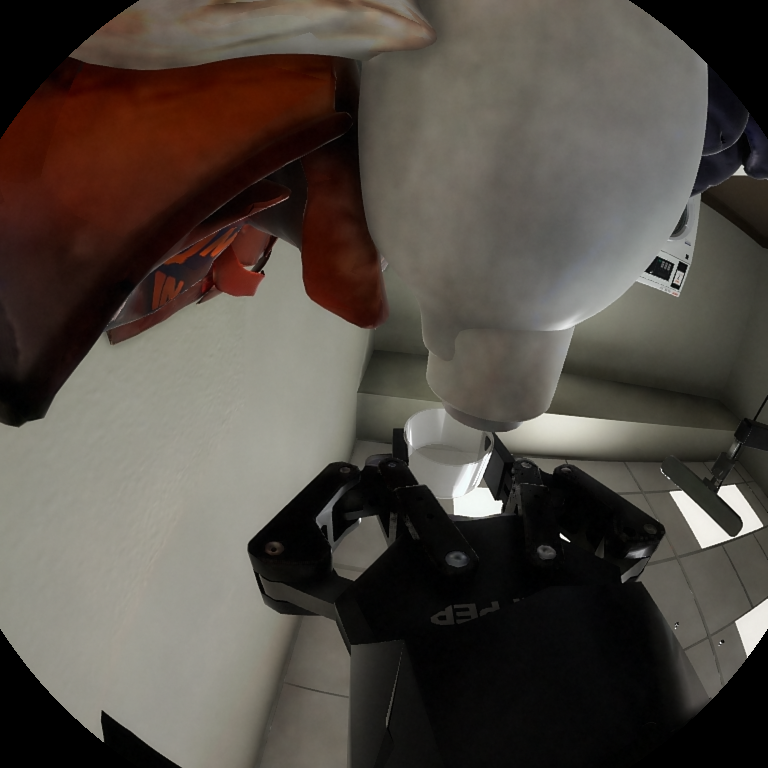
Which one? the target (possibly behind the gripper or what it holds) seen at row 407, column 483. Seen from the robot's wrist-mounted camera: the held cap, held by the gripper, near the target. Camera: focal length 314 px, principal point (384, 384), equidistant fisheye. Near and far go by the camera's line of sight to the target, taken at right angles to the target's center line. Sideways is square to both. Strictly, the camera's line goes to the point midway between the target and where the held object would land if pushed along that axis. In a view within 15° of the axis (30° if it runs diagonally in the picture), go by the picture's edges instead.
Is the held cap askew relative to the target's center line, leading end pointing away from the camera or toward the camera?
Toward

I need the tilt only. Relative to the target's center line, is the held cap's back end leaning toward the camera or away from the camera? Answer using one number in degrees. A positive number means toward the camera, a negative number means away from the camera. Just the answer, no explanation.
-3
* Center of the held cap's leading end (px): (449, 433)
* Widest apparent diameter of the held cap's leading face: 91 px
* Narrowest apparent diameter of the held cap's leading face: 57 px
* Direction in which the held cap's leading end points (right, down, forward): [0.03, -0.86, -0.51]
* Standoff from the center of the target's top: 18 mm
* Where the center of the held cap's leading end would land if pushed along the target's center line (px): (456, 402)
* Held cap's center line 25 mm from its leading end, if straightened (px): (441, 469)
